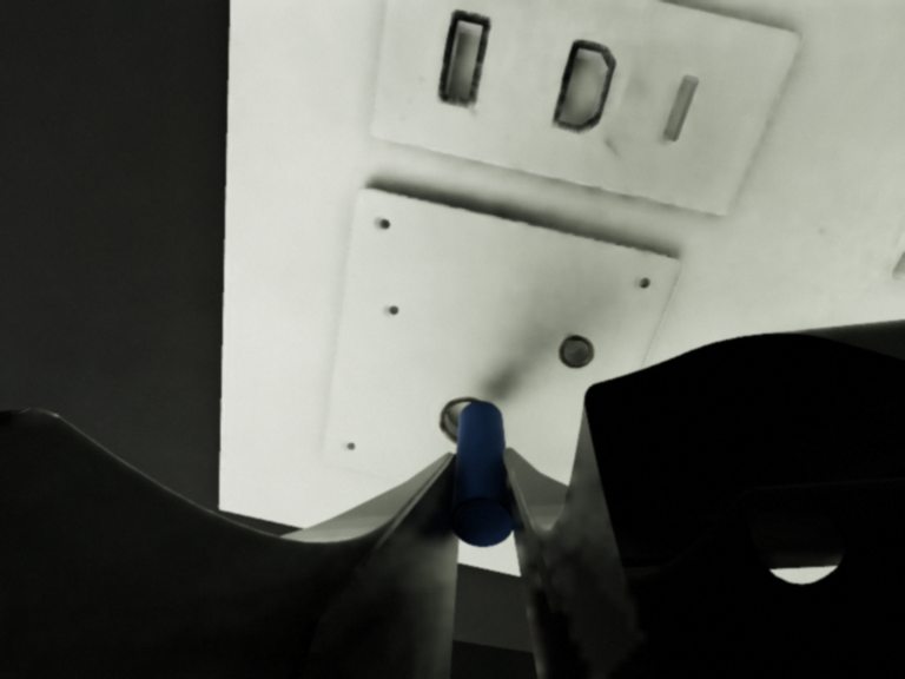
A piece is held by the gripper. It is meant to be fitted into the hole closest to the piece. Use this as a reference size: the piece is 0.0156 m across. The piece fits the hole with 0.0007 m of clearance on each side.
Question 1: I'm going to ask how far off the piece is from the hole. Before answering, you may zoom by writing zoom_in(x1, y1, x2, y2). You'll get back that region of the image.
zoom_in(330, 280, 550, 500)
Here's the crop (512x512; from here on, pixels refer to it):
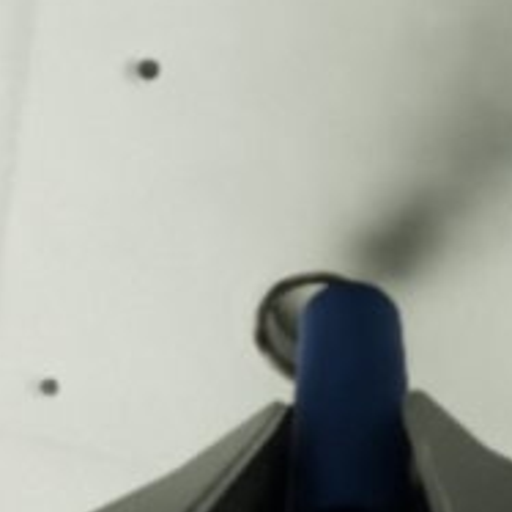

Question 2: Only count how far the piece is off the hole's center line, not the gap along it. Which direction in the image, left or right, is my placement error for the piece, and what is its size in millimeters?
Right, 5 mm

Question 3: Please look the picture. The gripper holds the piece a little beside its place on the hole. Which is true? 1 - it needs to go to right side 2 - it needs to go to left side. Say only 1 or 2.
2

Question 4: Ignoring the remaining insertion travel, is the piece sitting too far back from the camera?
No.
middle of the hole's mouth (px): (318, 329)
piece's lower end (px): (350, 324)
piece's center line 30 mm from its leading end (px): (352, 451)
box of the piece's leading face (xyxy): [300, 279, 401, 368]
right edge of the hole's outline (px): (369, 332)
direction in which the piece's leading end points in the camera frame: [0.06, -0.34, 0.94]

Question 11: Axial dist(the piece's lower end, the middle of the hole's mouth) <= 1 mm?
no
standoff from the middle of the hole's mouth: 12 mm
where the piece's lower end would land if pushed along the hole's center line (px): (350, 289)
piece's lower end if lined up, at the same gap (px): (315, 368)
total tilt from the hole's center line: 1°
